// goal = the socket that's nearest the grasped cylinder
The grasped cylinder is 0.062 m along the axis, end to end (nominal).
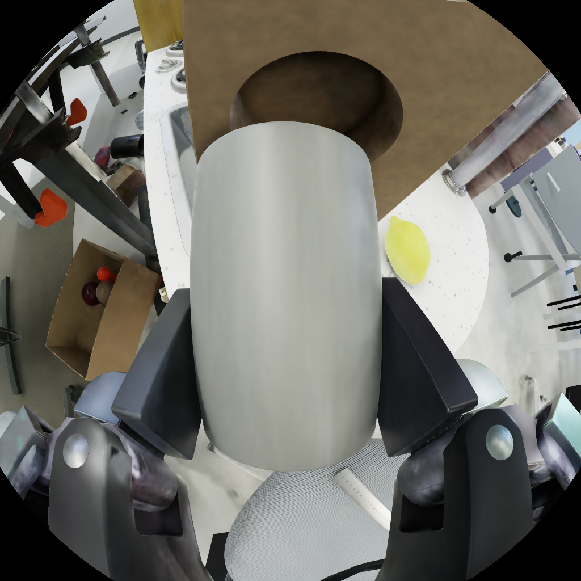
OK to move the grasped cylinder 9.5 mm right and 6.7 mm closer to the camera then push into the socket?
No. Tilt the grasped cylinder's back end 11.2 degrees closer to the camera, pivoting on its leading end. Then make that move, and guide it straight in.

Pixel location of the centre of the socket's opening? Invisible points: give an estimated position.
(317, 126)

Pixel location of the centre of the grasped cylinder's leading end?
(283, 172)

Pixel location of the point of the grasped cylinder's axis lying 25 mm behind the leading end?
(285, 269)

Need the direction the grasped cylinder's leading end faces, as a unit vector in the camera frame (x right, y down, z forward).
[-0.03, -1.00, 0.02]

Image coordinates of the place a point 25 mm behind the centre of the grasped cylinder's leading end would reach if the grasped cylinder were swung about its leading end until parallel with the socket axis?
(283, 264)

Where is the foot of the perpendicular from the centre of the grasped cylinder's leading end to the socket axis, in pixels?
(321, 152)

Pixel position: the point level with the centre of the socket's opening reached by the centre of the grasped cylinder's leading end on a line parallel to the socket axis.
(283, 146)
